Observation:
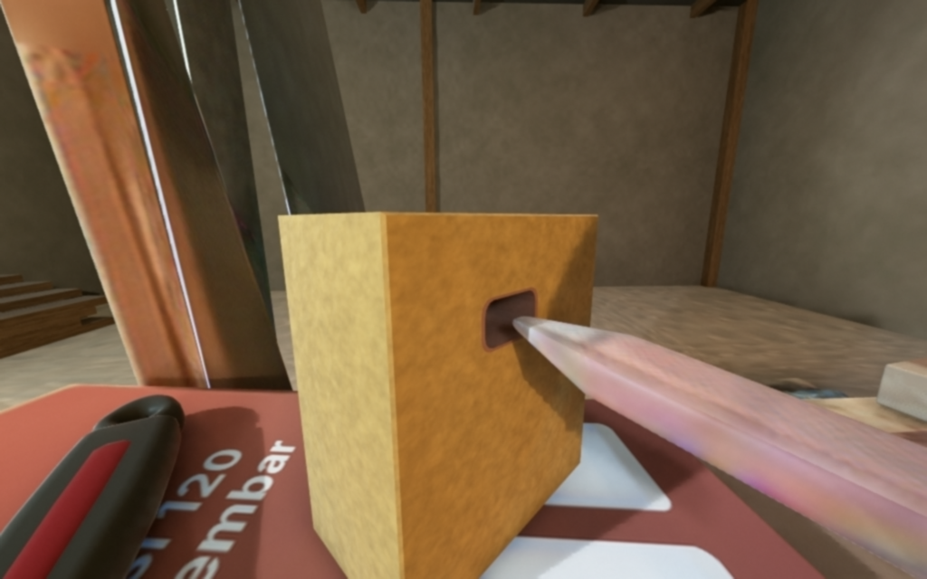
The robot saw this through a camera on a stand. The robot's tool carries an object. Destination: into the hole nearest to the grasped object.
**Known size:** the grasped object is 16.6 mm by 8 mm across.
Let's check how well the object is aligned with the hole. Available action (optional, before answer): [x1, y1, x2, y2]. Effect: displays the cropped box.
[310, 69, 820, 579]
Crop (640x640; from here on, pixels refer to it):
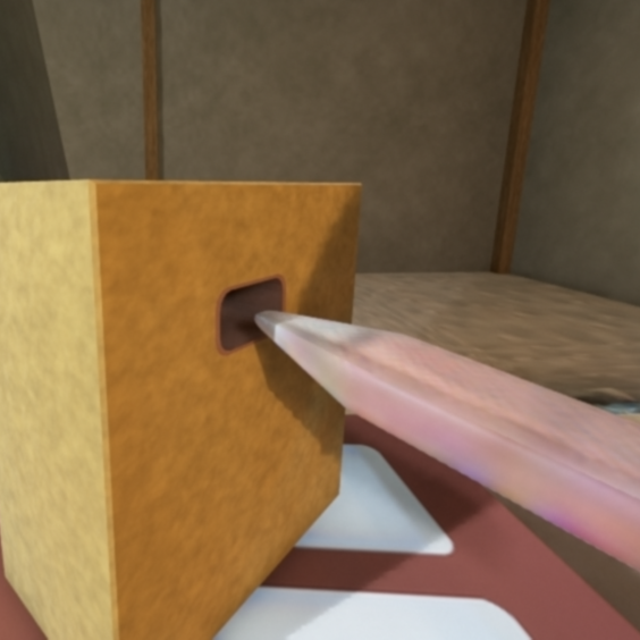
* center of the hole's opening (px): (254,312)
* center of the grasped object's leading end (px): (259,315)
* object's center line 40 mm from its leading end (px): (531,440)
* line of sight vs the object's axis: 57°
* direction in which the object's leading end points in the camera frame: [-0.66, -0.29, 0.69]
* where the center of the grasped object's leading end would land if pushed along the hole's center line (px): (246,312)
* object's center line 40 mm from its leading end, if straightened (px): (549,384)
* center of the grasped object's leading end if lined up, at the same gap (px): (266,315)

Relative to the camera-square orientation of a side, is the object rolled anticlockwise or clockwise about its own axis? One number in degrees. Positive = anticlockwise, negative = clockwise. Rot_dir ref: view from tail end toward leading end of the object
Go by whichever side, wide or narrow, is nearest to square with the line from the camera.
28

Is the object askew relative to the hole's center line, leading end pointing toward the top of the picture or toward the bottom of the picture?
up

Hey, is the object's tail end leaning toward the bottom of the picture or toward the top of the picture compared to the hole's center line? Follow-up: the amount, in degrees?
down, 9°

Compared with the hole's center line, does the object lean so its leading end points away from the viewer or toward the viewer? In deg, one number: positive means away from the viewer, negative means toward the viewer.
1

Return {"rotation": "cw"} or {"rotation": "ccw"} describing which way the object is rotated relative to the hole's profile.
{"rotation": "ccw"}

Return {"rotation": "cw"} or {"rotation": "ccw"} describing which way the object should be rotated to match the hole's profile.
{"rotation": "cw"}

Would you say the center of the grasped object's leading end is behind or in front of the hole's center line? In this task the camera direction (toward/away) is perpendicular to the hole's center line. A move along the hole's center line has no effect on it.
in front

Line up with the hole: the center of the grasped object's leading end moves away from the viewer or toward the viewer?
away
